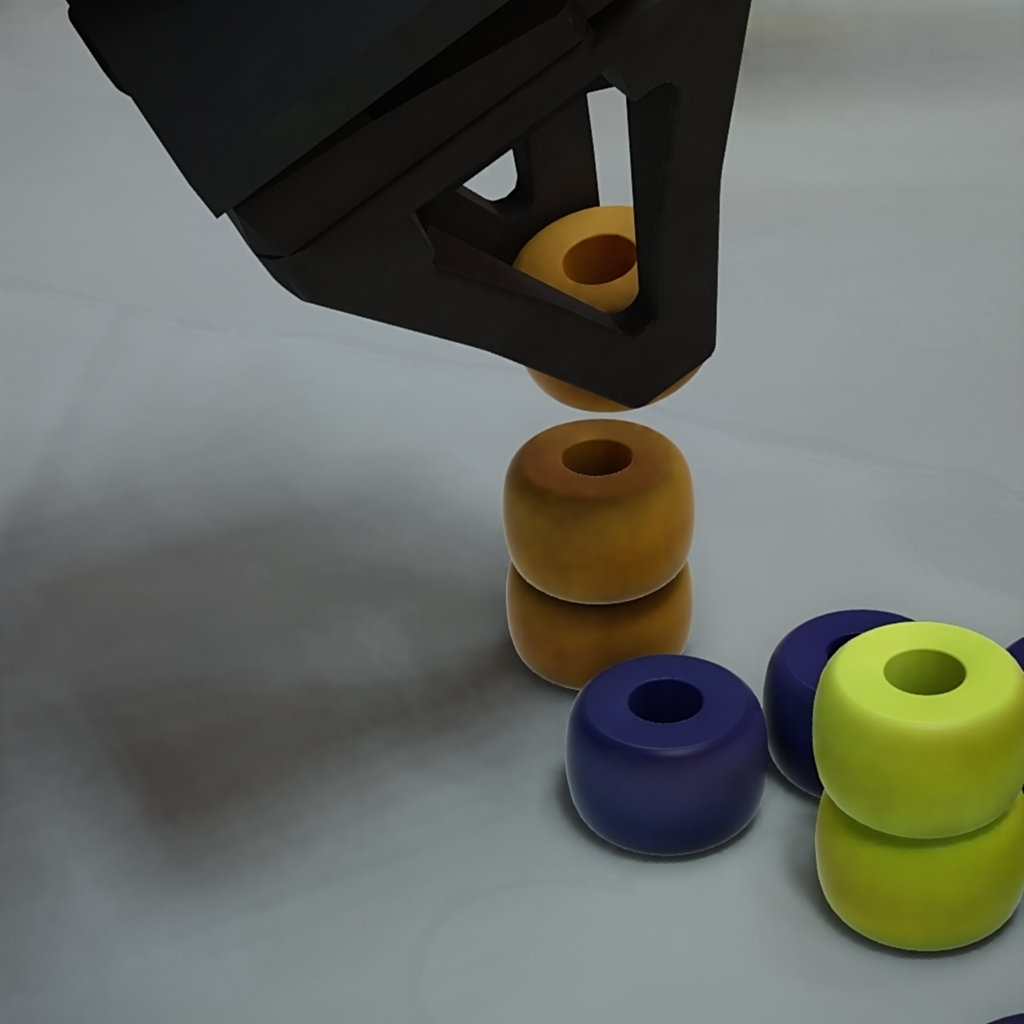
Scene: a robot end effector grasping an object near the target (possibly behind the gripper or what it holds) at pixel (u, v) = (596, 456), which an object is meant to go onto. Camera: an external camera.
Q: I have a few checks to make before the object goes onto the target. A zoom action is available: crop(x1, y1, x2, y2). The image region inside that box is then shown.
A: crop(330, 170, 850, 690)
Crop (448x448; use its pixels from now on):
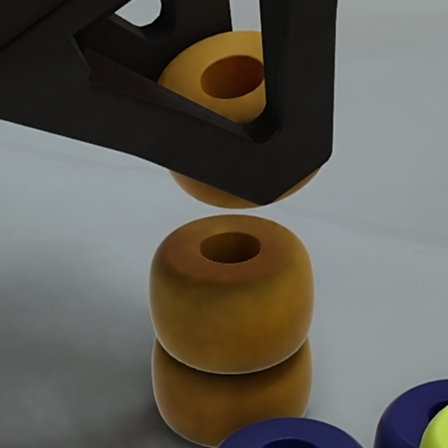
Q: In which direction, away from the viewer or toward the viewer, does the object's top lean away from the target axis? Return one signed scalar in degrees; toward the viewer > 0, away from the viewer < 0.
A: 13
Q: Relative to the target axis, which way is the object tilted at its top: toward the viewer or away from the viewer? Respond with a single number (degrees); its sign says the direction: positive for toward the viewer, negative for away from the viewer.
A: 13
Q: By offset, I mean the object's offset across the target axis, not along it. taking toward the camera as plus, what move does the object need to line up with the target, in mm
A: -3.8 mm
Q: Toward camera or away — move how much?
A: 3.8 mm away from the camera.
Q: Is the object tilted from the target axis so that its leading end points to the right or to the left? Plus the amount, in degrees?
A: right, 9°
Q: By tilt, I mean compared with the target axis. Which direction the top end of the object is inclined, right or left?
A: It is inclined to the left.
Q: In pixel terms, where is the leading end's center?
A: (251, 161)
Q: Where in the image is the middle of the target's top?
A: (230, 246)
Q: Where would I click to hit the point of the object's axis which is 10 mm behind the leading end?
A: (241, 115)
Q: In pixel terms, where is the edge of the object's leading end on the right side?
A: (329, 149)
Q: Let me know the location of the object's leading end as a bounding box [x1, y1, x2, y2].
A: [176, 109, 329, 215]
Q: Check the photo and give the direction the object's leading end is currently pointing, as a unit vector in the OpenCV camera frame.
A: [0.20, 0.70, 0.69]
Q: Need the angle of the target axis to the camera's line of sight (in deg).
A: 59°
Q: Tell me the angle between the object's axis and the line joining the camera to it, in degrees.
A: 49°
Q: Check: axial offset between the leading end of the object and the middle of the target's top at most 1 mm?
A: no
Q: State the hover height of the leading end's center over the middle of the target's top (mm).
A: 18.6 mm
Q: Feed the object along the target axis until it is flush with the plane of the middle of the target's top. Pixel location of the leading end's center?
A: (254, 257)
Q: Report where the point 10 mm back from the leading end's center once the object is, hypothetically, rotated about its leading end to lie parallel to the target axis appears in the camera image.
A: (250, 107)
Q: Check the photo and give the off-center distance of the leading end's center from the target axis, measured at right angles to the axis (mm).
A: 5.6 mm
